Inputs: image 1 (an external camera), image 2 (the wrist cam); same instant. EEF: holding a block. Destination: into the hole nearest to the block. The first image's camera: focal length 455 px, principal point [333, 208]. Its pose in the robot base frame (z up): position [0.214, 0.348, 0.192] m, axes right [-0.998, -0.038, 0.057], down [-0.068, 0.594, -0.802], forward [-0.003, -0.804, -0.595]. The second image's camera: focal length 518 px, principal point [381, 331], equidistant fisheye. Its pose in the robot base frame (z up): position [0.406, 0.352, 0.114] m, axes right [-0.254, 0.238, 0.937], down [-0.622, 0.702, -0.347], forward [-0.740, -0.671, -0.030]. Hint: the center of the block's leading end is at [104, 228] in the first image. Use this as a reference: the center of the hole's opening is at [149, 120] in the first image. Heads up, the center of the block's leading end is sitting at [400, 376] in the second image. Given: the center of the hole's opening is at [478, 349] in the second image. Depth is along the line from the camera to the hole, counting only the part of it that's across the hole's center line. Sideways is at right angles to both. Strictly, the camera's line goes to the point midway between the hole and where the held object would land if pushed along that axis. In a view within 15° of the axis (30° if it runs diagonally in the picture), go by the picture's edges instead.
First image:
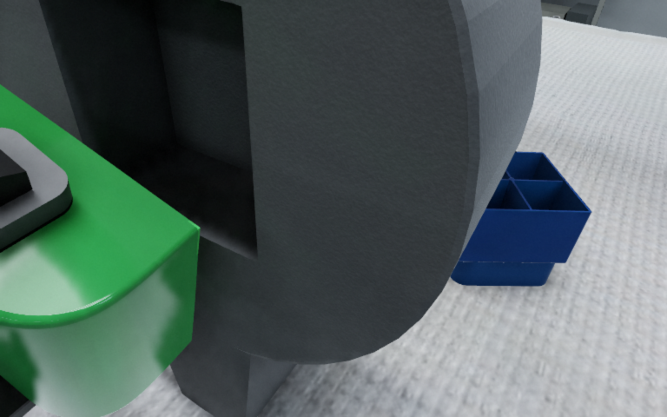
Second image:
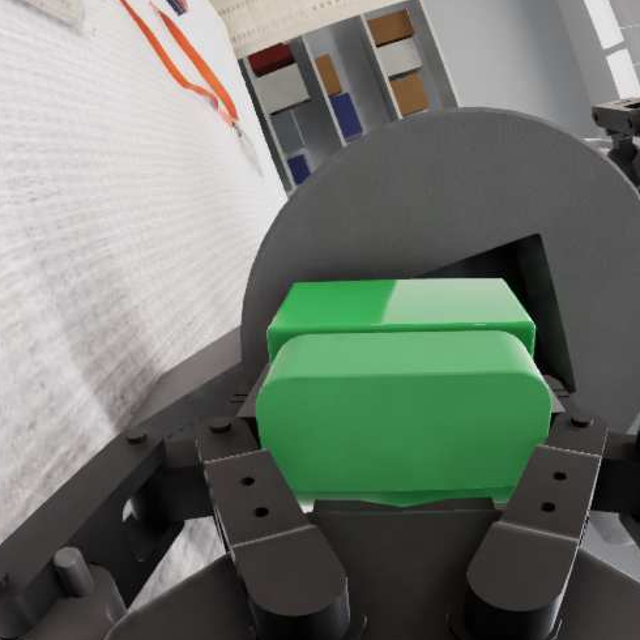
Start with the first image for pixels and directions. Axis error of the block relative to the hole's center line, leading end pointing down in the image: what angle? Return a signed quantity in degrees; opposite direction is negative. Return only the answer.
-5.4

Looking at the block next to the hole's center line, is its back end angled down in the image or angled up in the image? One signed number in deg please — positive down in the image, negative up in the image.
+5.4

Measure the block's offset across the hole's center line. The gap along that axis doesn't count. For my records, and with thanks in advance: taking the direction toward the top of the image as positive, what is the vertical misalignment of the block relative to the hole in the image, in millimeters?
-19 mm

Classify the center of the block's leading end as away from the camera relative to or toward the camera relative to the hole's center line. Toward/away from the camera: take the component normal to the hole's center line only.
away

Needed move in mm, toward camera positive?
23 mm

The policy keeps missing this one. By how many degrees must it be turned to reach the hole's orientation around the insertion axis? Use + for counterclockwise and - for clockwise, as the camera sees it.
18.2°

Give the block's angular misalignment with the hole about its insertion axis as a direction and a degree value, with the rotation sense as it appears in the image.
clockwise 18.2 deg

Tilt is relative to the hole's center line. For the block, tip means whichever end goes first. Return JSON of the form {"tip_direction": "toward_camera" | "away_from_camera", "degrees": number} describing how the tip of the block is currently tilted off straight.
{"tip_direction": "toward_camera", "degrees": 3.7}

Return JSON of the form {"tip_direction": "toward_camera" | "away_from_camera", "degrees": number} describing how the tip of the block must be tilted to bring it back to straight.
{"tip_direction": "away_from_camera", "degrees": 3.7}
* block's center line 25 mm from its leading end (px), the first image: [17, 293]
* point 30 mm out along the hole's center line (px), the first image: [33, 172]
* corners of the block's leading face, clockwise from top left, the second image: [291, 282], [505, 278], [492, 455], [309, 459]
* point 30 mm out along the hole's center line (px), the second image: [504, 385]
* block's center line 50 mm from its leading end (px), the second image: [404, 473]
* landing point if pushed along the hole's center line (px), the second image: [394, 358]
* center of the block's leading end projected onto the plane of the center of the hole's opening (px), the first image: [148, 201]
